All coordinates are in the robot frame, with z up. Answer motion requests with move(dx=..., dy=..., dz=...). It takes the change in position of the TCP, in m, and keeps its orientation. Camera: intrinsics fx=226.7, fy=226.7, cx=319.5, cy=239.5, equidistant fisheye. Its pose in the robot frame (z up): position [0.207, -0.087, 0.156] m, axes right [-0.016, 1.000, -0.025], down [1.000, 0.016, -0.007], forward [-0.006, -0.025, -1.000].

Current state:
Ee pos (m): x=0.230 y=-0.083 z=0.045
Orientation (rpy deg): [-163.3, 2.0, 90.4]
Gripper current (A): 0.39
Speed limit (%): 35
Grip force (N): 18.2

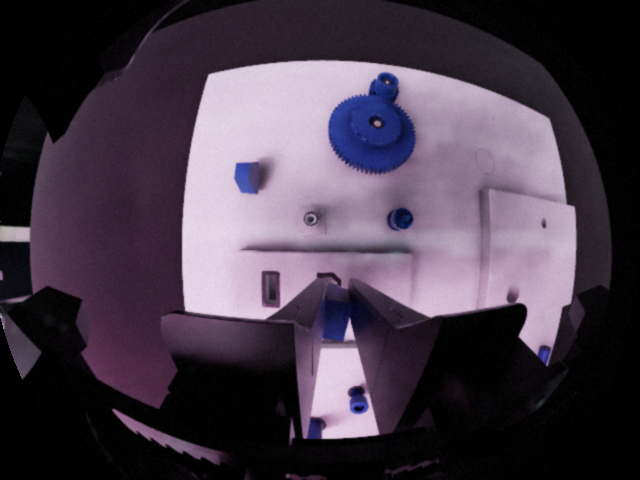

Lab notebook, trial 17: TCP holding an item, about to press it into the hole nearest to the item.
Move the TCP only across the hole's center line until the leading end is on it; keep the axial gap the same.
move(dx=0.000, dy=-0.002, dz=0.000)
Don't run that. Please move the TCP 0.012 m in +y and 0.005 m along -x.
move(dx=-0.005, dy=0.012, dz=0.000)
